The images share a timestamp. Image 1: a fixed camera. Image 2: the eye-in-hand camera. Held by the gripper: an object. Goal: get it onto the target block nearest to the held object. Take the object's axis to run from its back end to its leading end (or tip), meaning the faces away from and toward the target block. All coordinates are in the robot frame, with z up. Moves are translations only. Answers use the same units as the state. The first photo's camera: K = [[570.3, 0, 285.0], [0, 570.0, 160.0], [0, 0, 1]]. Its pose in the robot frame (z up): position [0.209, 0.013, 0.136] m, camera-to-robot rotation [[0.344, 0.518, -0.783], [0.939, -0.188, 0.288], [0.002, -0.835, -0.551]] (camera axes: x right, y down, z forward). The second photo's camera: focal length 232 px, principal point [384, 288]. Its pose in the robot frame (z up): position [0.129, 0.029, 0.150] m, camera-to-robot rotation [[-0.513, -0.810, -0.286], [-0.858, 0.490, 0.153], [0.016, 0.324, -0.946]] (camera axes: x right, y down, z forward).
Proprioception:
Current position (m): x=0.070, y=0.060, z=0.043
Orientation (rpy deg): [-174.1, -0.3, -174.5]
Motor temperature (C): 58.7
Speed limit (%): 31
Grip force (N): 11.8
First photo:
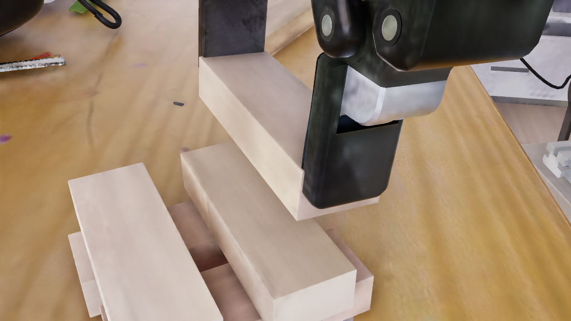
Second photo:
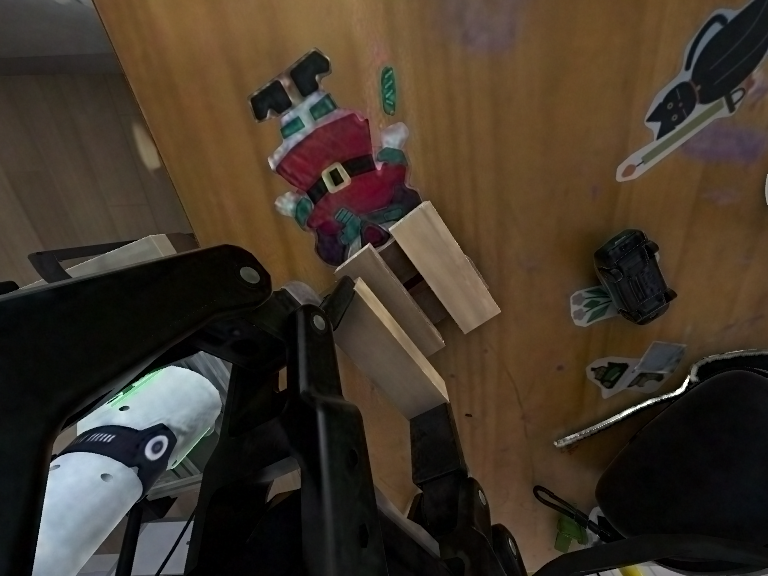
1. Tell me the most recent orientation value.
[-174.1, -0.3, -174.5]

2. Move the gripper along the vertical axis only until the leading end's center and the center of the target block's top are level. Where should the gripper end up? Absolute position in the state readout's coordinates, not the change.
x=0.070, y=0.060, z=0.028

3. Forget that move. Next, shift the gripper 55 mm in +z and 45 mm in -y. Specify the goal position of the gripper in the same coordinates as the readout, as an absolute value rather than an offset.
x=0.070, y=0.015, z=0.098
